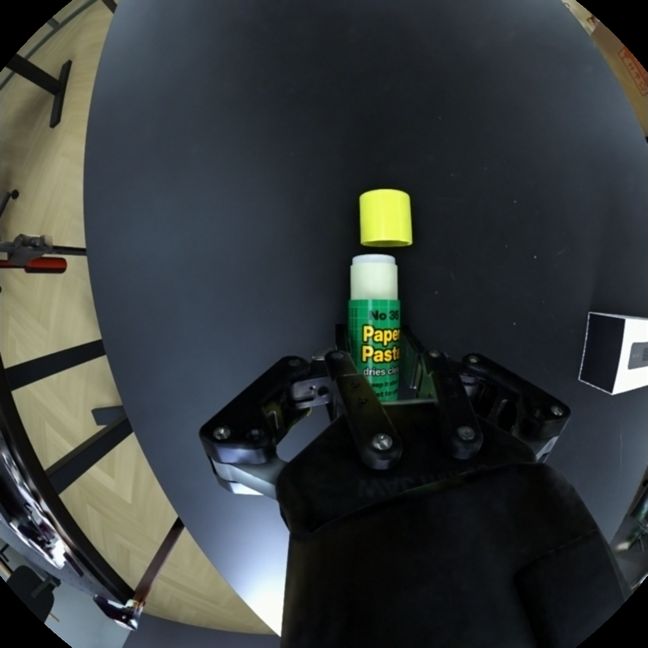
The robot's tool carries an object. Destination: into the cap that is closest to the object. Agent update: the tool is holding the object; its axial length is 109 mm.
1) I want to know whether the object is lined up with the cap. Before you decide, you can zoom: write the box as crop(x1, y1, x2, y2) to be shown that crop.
crop(240, 200, 440, 400)
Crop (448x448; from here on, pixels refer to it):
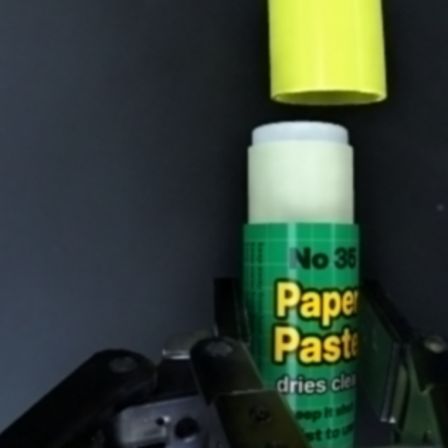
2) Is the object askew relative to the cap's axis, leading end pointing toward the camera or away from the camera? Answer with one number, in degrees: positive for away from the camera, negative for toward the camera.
5
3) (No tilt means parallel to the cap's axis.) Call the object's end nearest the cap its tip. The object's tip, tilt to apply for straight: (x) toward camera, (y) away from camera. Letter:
x
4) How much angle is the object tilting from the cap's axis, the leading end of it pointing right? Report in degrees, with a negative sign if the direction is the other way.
0
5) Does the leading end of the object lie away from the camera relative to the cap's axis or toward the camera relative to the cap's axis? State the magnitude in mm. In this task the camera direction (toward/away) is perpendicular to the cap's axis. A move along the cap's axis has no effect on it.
Hard to tell from this view: probably between 6.0 mm toward and 6.0 mm away. I'd look again from closer, or from another side.
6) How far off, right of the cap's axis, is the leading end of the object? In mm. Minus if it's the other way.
-7.7
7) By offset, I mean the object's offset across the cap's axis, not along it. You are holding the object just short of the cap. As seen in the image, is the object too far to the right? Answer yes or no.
No
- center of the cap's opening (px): (328, 97)
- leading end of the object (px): (299, 130)
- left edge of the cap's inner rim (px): (276, 98)
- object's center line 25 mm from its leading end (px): (301, 226)
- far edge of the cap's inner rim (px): (327, 104)
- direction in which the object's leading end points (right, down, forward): [0.00, -1.00, -0.05]
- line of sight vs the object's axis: 79°
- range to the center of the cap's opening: 16.9 cm
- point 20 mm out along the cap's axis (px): (330, 173)
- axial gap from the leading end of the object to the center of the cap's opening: 8.7 mm
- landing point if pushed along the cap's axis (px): (299, 97)
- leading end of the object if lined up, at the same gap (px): (329, 130)
